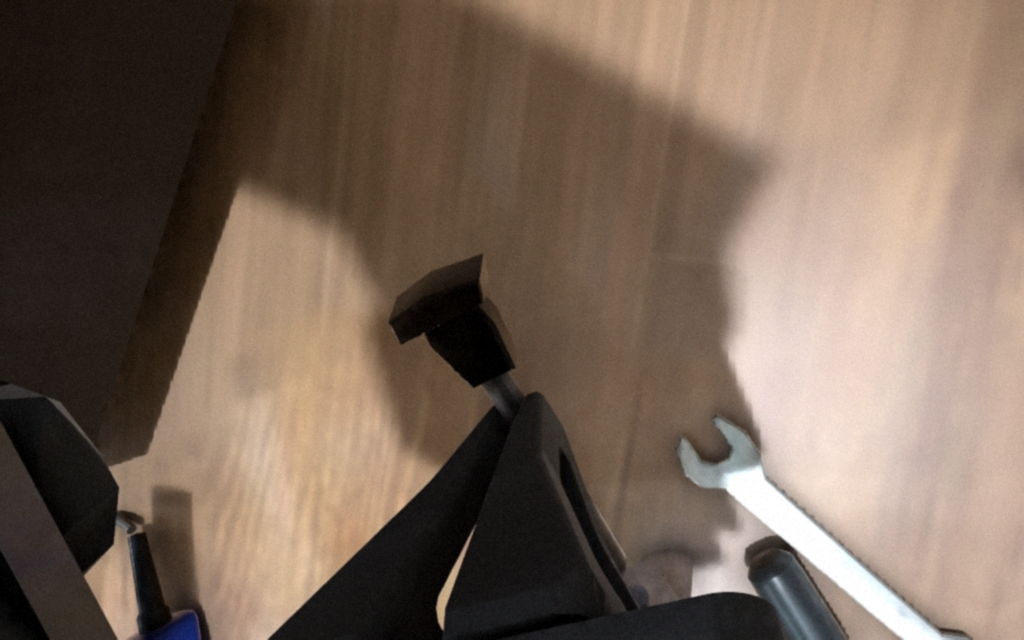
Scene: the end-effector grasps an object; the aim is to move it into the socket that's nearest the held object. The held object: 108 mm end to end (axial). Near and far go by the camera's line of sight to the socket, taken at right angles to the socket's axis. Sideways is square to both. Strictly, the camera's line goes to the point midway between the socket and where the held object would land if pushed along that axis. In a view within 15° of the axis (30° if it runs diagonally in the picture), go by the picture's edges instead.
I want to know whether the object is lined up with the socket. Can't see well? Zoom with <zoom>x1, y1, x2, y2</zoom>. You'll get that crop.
<zoom>600, 540, 700, 640</zoom>
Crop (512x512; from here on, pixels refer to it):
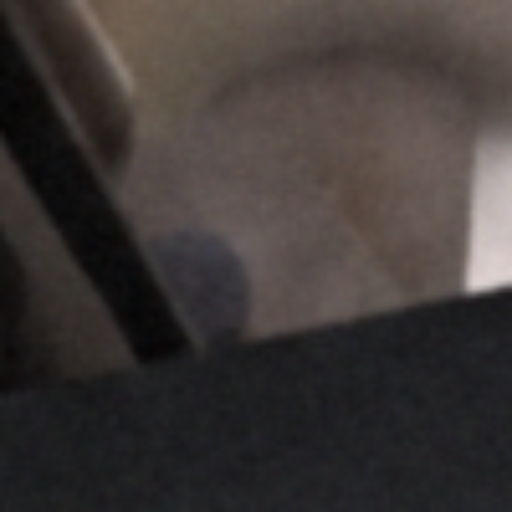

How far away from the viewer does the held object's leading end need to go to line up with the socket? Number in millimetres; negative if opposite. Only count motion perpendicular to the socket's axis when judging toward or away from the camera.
2

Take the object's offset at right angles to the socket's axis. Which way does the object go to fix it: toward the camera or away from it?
Away from the camera, 2 mm.
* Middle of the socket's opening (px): (177, 302)
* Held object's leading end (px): (112, 165)
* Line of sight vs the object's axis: 37.4°
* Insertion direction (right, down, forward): [0.46, 0.71, 0.53]
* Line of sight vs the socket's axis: 34.0°
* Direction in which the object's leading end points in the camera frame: [0.45, 0.74, 0.50]
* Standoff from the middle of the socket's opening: 17 mm
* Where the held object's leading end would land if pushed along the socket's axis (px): (220, 314)
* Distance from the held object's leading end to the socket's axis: 3 mm
